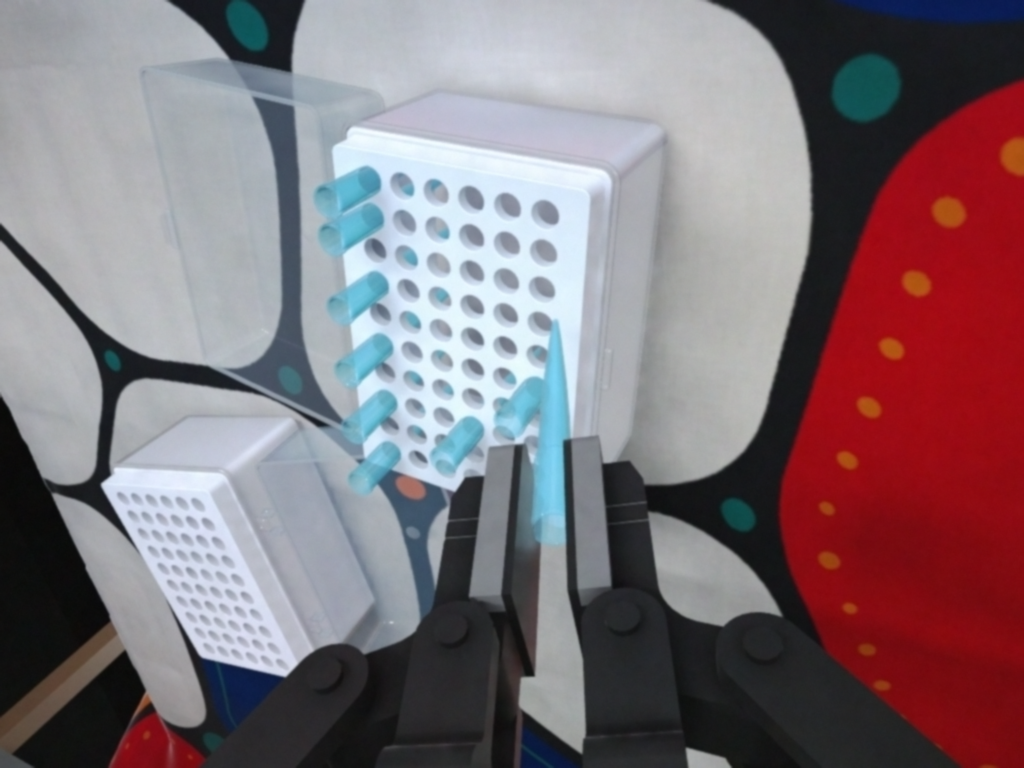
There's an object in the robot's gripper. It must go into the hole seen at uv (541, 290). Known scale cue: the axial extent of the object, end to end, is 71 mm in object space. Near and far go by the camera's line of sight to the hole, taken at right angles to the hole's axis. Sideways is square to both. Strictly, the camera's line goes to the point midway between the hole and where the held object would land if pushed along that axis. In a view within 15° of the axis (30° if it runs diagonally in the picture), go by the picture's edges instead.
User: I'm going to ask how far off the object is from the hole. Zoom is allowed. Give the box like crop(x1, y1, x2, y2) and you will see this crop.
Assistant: crop(420, 230, 610, 420)
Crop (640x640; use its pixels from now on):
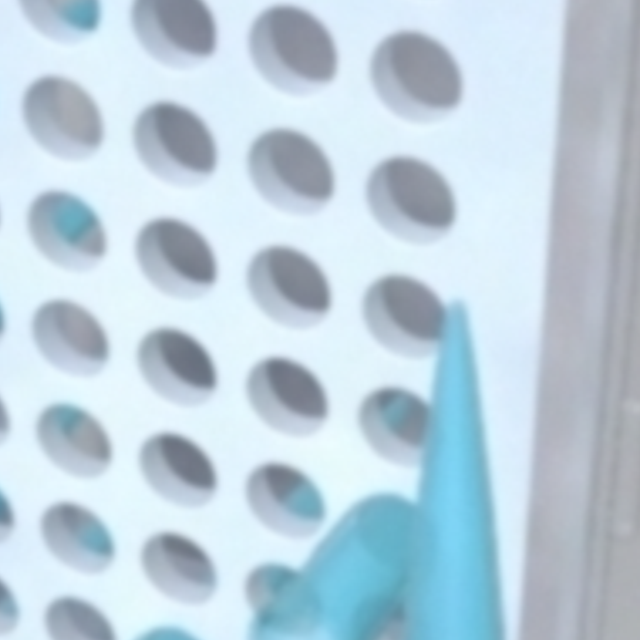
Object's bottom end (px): (456, 306)
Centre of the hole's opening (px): (410, 203)
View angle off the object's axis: 33°
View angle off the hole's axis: 35°
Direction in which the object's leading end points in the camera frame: [0.05, -0.61, 0.79]
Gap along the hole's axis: 9.2 mm
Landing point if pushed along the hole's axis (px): (502, 256)
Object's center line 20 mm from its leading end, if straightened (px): (343, 429)
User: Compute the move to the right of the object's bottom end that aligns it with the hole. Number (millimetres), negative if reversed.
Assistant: -8.1
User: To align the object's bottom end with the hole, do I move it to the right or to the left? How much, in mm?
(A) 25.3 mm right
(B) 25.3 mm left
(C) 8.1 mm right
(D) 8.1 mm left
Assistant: D
